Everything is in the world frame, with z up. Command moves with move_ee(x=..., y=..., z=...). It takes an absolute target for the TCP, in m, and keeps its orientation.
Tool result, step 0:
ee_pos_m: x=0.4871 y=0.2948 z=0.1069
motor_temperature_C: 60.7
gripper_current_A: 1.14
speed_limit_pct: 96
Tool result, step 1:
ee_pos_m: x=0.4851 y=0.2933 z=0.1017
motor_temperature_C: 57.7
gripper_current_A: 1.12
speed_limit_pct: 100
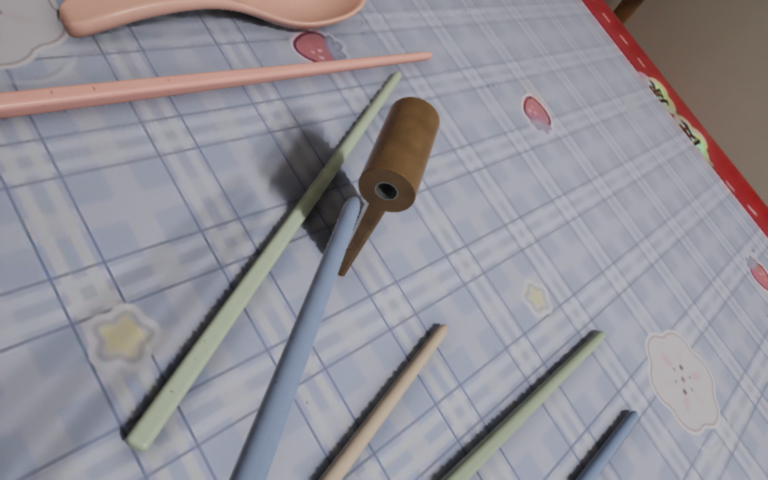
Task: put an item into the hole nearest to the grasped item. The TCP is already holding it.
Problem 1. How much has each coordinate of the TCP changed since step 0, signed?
x=-0.0020 y=-0.0015 z=-0.0052
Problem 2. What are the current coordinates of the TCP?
x=0.4851 y=0.2933 z=0.1017
